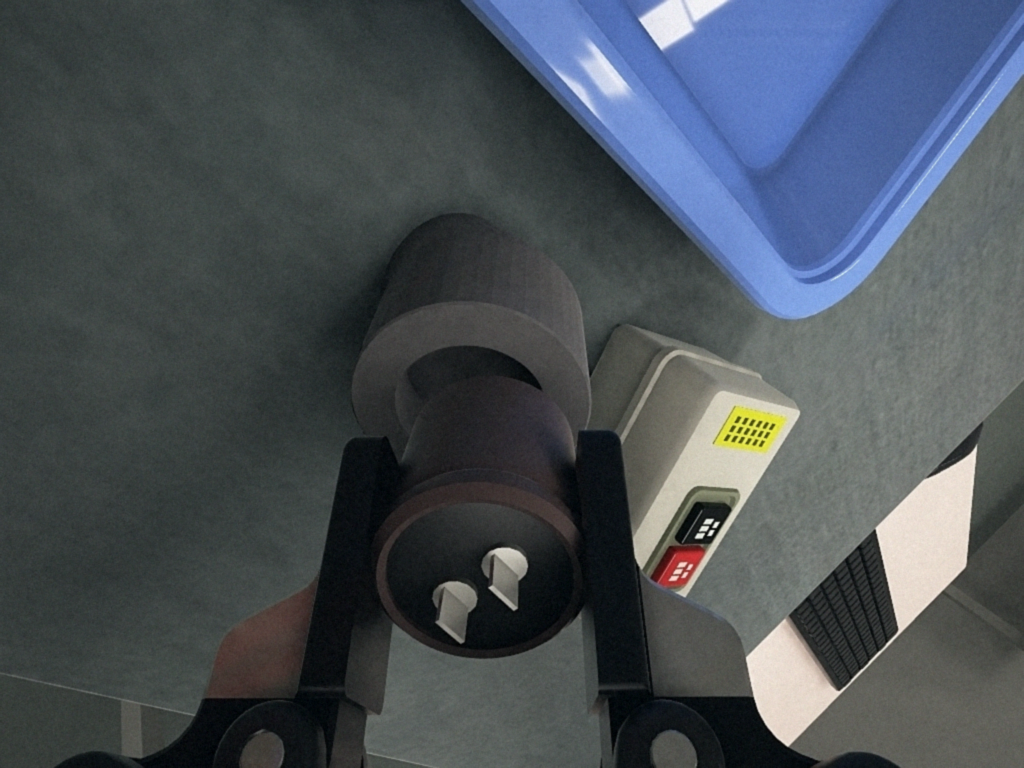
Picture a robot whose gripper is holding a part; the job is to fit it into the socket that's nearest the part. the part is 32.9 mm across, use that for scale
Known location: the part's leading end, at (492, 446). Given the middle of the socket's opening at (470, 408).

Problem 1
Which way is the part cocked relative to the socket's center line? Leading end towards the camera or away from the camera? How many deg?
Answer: Away, 13 deg
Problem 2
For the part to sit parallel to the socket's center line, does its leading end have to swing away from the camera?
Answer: No
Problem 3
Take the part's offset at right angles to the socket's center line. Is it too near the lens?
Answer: Yes
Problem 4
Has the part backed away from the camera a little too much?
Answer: No
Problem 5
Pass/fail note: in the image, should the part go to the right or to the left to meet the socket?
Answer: To the left
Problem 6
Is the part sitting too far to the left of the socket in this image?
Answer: No
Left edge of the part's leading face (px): (412, 437)
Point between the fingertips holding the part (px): (485, 457)
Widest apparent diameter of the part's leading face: 161 px
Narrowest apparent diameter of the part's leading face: 139 px
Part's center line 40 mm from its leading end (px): (478, 588)
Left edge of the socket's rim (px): (394, 400)
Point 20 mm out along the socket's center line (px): (461, 472)
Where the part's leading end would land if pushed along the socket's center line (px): (496, 399)
